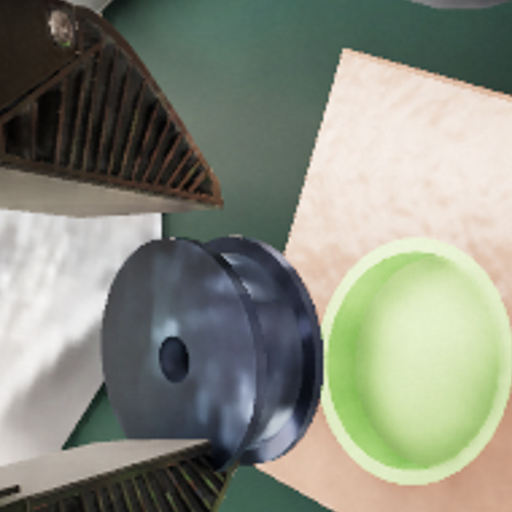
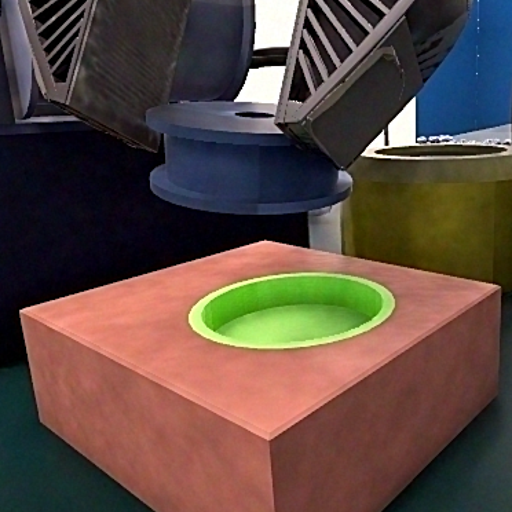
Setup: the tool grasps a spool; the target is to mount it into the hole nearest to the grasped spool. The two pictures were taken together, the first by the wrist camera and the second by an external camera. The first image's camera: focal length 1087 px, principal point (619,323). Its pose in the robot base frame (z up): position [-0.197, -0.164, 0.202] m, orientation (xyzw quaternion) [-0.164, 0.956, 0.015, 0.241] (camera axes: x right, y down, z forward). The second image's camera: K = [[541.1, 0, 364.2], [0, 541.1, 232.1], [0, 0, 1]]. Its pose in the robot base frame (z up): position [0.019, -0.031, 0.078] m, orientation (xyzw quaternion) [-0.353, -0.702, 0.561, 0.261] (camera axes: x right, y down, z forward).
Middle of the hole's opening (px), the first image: (409,360)
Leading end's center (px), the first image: (243,350)
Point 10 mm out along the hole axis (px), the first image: (376,359)
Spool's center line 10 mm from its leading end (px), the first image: (195,356)
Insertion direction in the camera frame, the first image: [0.47, 0.05, 0.88]
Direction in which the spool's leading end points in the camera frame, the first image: [0.53, -0.08, 0.85]
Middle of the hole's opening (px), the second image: (294,303)
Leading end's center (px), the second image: (254,183)
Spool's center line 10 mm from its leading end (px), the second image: (255,135)
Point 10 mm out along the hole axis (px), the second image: (291,264)
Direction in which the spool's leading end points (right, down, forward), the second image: [-0.07, 0.94, 0.34]
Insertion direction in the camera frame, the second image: [0.03, 0.97, 0.24]
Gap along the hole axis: 31.1 mm
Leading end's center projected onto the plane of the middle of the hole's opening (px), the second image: (265,322)
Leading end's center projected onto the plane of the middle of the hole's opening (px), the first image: (361,355)
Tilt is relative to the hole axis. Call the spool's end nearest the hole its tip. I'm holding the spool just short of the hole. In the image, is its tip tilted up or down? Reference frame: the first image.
Up
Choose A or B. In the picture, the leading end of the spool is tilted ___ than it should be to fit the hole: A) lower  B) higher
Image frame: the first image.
B
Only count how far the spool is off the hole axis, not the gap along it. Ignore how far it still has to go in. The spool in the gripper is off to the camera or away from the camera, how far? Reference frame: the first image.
Away from the camera, 12.3 mm.
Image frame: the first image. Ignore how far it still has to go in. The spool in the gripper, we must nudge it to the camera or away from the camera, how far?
To the camera, 12.3 mm.
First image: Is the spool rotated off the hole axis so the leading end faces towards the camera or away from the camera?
Towards
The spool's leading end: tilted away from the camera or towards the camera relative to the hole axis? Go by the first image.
Towards
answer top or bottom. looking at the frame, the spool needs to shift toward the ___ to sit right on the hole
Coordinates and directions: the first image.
bottom
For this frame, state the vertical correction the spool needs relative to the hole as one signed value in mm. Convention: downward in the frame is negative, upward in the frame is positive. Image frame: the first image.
-0.8 mm
